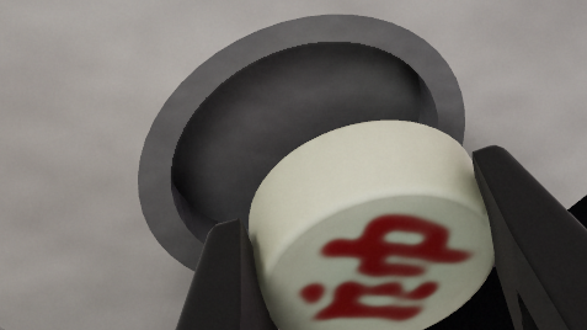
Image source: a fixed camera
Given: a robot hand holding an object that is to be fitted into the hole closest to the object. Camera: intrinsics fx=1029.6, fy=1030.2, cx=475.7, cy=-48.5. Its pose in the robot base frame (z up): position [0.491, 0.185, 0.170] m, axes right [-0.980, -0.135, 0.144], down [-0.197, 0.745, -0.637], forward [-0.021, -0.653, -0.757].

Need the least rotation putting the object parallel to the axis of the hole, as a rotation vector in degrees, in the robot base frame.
[8, 2, 6]

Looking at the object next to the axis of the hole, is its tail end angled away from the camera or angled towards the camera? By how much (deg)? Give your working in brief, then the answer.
Leading end at (364, 200)
10 mm back along its center line: (382, 271)
If it were straight, that would be at (391, 260)
The difference has a component of 6.7 px away from the camera
At about 6.5 px/mm, that's 6.7 / 6.5 = 1.0 mm
Its tail end leans asin(1.0 / 10) = 6° that way, so its leading end points towards the camera
So: away, 6°

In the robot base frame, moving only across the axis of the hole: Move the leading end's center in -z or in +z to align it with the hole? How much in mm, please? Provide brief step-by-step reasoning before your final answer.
Move right ≈ -3.6 mm, along [-0.81, -0.55, 0.22]
Move away from the camera ≈ -5.6 mm, along [-0.39, 0.21, -0.90]
z: -3.6 × 0.22 + -5.6 × -0.9 = 4.2 mm
So: +z, 4.2 mm

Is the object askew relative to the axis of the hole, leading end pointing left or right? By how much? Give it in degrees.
right, 8°

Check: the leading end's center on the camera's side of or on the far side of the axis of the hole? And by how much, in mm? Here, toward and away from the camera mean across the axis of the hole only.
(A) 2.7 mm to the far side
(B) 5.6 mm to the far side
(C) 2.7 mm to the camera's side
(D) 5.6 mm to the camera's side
B

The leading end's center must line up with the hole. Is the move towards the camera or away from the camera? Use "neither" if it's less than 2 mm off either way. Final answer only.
towards

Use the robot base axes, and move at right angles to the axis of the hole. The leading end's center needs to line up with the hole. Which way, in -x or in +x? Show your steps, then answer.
Move right ≈ -3.6 mm, along [-0.81, -0.55, 0.22]
Move away from the camera ≈ -5.6 mm, along [-0.39, 0.21, -0.90]
x: -3.6 × -0.81 + -5.6 × -0.39 = 5.1 mm
So: +x

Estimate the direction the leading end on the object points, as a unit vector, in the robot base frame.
[0.37, -0.89, -0.26]

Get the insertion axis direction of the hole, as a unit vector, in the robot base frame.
[0.44, -0.81, -0.39]
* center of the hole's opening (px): (311, 158)
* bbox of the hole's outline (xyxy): [170, 41, 438, 265]
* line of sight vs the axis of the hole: 41°
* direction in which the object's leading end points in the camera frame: [-0.27, -0.57, 0.77]
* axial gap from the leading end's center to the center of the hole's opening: 4.0 mm
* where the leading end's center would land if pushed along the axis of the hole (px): (354, 178)
